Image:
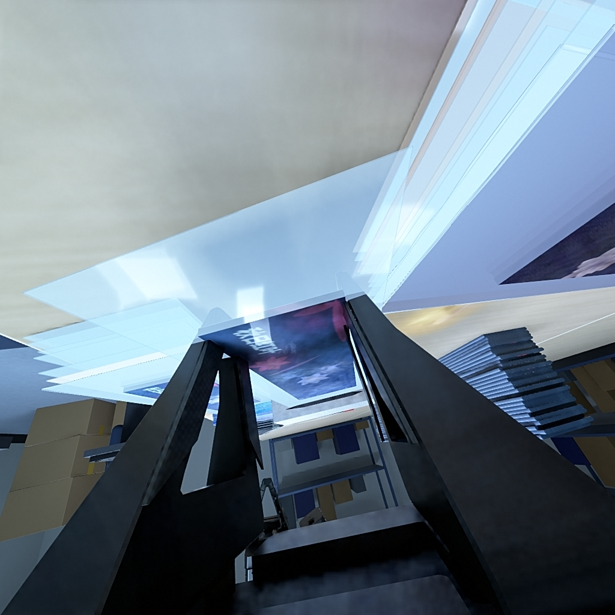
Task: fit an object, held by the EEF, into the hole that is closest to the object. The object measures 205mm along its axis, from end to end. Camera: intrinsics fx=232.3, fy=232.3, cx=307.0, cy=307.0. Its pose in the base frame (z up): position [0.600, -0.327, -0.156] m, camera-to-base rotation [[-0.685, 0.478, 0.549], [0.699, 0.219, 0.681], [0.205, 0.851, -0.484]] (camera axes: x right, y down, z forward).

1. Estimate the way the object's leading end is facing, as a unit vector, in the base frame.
[0.57, 0.82, 0.04]
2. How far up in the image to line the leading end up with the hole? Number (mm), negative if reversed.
-1
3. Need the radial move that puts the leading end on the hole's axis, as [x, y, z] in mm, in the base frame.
[2.6, -2.2, 0.5]
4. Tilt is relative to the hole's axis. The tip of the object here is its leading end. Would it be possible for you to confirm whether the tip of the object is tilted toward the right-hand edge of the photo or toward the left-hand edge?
It is tilted toward the right-hand edge.
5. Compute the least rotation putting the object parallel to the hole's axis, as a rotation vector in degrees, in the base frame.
[-2, 1, -5]
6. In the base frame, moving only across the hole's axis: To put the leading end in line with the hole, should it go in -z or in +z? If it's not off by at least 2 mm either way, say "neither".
neither
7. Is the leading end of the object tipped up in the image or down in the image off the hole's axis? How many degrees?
Down, 1°
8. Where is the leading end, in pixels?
[327, 397]
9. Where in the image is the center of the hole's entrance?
[324, 400]
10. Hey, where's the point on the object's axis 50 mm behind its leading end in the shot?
[319, 387]
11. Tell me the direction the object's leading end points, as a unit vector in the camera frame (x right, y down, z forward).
[0.19, 0.49, 0.85]
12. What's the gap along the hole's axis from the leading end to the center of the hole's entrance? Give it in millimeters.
Unclear when looking along the axis: about 5 to 31 mm. A look from the side would settle it.
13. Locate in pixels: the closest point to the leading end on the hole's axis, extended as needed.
[324, 398]
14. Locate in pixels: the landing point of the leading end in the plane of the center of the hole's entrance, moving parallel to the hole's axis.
[327, 398]
